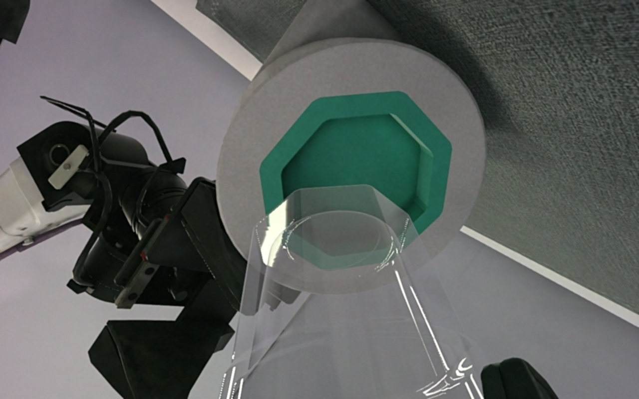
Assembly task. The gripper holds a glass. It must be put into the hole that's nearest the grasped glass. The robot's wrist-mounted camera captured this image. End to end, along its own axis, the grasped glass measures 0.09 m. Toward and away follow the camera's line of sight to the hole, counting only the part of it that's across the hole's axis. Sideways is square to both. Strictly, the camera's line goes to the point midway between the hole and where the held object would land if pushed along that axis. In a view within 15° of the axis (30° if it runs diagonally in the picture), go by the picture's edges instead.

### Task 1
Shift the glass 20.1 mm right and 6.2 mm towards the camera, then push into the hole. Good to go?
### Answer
Not yet. Tilt the glass's back end 11° right and 13° towards the camera, pivoting on its leading end. Then make that move, and push it straight in.
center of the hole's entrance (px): (359, 192)
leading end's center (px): (331, 240)
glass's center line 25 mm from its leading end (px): (339, 294)
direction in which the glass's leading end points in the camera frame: [-0.09, -0.69, 0.72]
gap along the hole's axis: 15.5 mm
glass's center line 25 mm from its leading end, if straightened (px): (346, 280)
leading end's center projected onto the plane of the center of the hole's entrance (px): (324, 221)
